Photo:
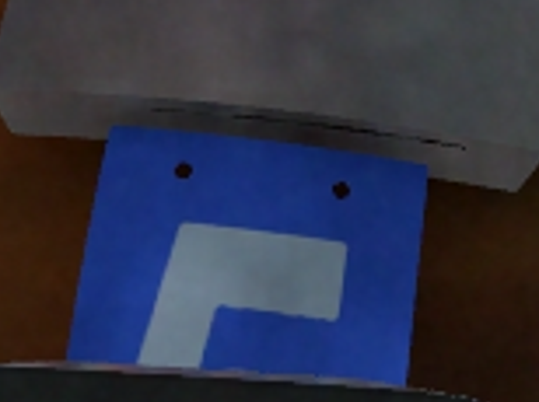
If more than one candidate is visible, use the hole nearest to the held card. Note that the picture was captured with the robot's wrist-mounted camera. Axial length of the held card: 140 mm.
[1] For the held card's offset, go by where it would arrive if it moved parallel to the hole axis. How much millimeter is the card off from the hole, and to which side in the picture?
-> 8.2 mm to the left
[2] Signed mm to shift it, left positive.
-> -8.2 mm
